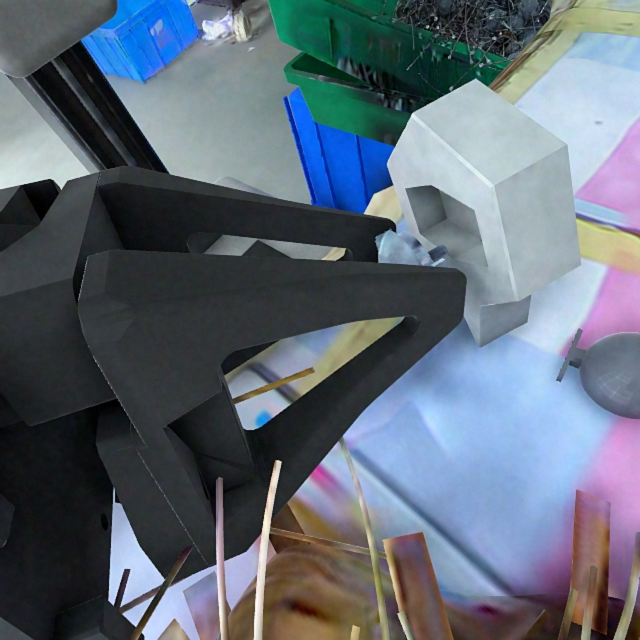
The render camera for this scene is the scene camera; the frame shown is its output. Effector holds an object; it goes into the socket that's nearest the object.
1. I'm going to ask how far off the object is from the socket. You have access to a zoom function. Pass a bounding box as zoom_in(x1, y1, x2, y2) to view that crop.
zoom_in(360, 140, 570, 350)
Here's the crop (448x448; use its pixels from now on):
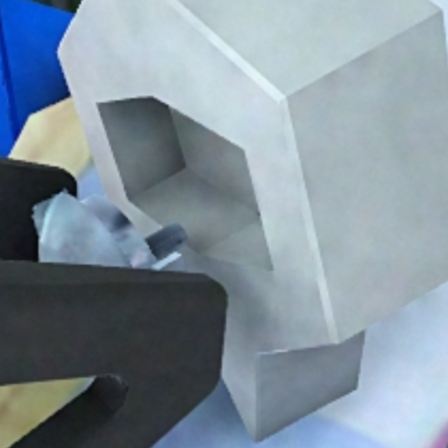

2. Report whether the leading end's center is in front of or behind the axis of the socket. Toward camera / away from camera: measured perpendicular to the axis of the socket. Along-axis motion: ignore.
behind

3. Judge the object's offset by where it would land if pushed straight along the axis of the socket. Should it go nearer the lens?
Yes

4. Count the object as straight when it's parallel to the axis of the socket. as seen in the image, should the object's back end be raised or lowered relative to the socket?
it should be raised.

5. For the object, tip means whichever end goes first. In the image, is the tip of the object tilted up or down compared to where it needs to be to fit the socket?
up

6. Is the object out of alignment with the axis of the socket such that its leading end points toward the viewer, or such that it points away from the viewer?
toward
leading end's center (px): (180, 233)
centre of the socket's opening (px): (176, 179)
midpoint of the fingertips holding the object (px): (139, 266)
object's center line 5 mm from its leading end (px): (147, 253)
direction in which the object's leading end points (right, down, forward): [0.85, -0.52, 0.01]
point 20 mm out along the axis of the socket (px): (39, 256)
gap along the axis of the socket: 2.0 mm
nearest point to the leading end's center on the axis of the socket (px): (162, 186)
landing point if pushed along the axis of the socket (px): (194, 225)
